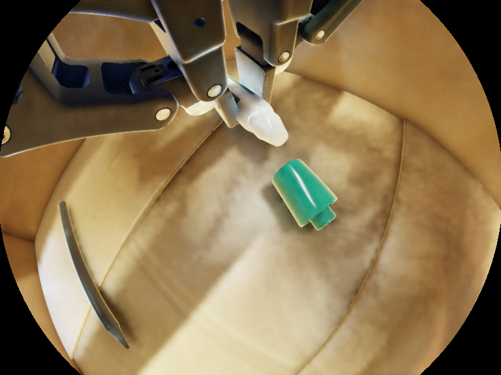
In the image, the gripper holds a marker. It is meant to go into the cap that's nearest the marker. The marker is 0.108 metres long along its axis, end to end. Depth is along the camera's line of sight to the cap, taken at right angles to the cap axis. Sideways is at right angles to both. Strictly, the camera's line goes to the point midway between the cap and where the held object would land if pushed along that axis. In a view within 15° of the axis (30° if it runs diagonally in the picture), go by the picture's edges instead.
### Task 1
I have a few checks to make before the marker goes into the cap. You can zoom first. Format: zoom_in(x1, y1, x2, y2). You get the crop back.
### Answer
zoom_in(220, 80, 350, 210)
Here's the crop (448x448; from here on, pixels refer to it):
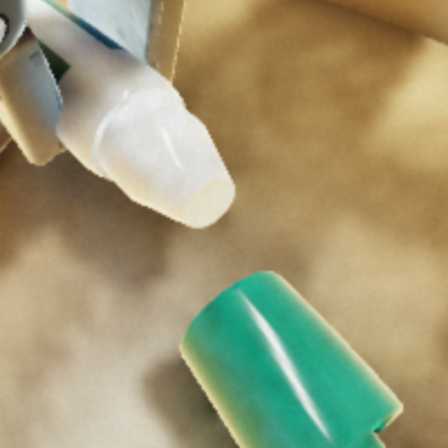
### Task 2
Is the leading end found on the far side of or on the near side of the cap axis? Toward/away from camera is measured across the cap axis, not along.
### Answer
Near side
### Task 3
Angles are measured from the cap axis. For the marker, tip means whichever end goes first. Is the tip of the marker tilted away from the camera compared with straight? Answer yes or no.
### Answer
no
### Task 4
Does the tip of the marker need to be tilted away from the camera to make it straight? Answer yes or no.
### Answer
yes
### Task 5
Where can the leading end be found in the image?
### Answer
(210, 203)
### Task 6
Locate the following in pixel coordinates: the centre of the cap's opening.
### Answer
(230, 314)
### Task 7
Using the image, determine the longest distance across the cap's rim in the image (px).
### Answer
114
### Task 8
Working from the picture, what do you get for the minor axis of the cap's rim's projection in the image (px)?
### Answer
38
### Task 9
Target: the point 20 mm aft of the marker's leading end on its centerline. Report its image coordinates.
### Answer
(128, 125)
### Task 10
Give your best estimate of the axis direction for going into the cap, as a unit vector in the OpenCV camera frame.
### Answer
[0.52, 0.76, -0.38]
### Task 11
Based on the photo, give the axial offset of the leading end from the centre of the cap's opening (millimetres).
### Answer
11.5
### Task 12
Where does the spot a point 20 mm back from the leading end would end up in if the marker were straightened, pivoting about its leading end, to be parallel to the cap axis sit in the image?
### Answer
(125, 116)
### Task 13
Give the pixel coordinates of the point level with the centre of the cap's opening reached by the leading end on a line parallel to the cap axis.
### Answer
(267, 266)
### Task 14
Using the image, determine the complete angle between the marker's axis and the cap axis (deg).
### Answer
6
